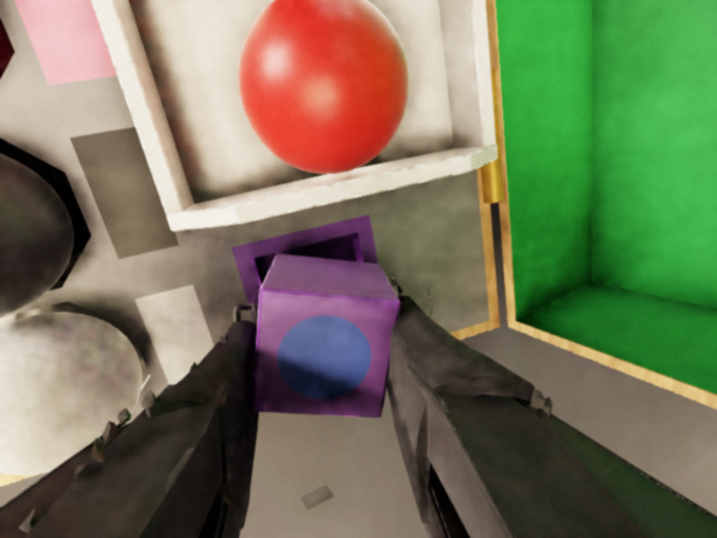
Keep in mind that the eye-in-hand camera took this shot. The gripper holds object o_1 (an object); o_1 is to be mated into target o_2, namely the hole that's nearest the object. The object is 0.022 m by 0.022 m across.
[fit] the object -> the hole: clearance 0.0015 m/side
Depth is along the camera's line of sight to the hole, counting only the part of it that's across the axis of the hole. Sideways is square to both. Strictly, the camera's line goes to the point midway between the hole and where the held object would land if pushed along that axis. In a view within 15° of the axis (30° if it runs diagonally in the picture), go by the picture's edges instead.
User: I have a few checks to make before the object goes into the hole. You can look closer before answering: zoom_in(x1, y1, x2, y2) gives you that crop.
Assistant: zoom_in(200, 180, 410, 390)
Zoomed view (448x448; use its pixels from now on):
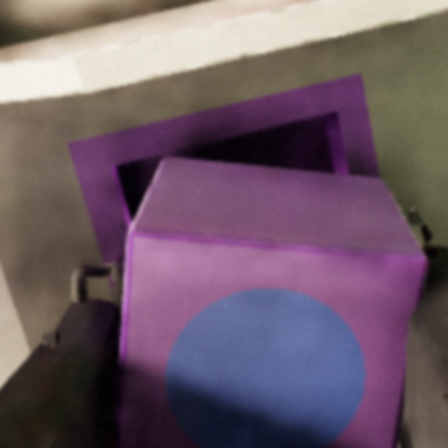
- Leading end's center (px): (264, 270)
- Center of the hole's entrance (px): (251, 244)
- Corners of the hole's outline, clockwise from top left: (109, 165), (340, 113), (375, 313), (165, 372)
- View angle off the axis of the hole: 21°
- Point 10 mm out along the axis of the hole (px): (267, 276)
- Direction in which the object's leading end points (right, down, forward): [-0.09, -0.28, 0.96]
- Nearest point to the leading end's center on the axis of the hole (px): (266, 275)
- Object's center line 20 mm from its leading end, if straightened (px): (308, 360)
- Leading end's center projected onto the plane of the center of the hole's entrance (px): (250, 240)

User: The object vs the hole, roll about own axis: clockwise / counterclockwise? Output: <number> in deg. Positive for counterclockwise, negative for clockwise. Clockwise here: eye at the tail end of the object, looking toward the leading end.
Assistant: -17

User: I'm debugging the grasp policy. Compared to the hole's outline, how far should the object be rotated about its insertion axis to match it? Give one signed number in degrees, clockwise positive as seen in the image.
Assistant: -17°

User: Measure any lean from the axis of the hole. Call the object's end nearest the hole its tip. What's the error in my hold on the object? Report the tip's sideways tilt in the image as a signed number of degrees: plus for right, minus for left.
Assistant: 9°

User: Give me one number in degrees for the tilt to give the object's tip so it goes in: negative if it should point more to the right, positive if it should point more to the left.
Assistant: +9°

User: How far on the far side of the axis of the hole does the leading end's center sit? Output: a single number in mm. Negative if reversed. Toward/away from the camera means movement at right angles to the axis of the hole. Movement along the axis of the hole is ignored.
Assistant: 0

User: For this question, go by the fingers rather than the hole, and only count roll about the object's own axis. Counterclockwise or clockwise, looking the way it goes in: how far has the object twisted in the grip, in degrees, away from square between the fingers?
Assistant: clockwise, 9 degrees

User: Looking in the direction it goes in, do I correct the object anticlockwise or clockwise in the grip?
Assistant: anticlockwise
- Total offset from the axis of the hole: 1 mm
